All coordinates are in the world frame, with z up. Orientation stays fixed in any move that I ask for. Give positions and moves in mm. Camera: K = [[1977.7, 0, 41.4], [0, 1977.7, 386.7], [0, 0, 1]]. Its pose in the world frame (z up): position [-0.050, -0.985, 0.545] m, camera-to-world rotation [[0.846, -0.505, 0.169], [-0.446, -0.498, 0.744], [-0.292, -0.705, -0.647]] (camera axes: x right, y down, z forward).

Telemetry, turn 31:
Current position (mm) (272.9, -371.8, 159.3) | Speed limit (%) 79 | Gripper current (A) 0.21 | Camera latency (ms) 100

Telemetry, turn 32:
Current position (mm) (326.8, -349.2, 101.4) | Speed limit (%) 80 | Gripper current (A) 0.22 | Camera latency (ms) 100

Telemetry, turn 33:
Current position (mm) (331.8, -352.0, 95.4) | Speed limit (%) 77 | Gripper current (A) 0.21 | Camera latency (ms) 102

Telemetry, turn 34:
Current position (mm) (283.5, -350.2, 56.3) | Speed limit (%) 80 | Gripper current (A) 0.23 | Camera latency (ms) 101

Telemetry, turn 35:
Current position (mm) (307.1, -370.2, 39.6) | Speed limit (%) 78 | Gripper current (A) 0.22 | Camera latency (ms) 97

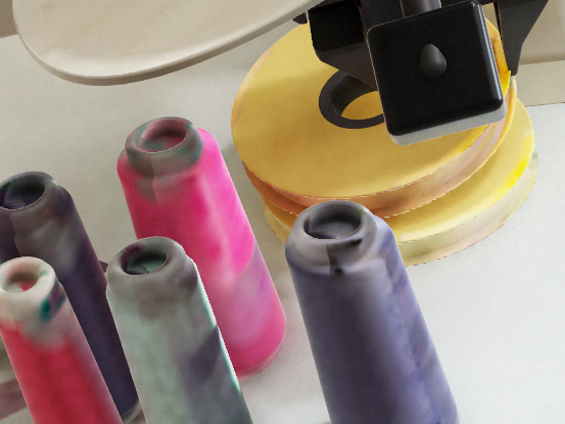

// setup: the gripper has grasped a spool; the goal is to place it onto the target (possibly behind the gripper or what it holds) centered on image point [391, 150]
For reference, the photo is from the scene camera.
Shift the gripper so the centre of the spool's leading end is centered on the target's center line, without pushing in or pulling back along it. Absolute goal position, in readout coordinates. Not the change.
(306.7, -378.0, 39.6)

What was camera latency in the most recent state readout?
97 ms
